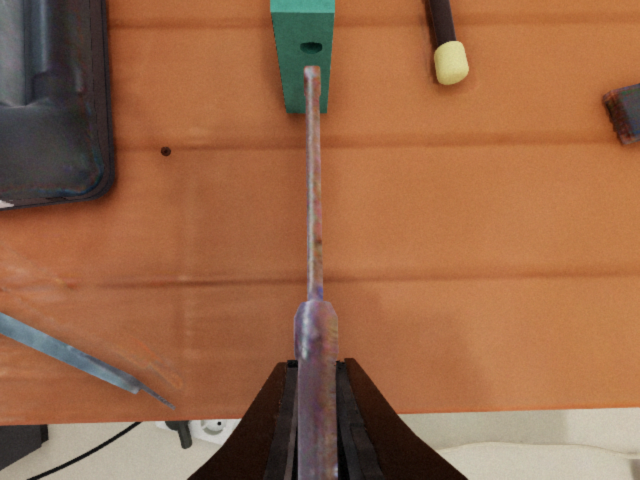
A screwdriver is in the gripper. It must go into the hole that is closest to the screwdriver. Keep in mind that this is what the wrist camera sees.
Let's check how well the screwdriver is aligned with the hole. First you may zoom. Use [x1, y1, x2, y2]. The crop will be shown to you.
[240, 30, 390, 180]
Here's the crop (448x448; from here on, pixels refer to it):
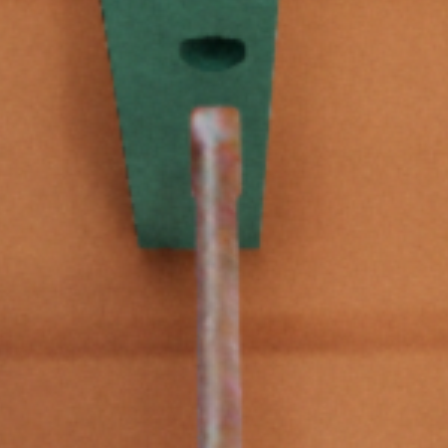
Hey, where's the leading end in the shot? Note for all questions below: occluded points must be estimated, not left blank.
(215, 112)
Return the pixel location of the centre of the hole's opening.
(212, 54)
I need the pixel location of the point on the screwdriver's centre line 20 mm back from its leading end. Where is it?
(217, 281)
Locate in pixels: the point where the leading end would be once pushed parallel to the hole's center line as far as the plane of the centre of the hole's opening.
(214, 45)
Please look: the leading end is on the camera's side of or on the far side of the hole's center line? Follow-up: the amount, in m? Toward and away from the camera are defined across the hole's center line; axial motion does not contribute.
0.0015 m to the camera's side
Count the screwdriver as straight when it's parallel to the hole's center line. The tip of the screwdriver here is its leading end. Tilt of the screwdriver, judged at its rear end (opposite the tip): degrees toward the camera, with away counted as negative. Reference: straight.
7°
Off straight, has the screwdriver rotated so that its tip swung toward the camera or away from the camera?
Away from the camera
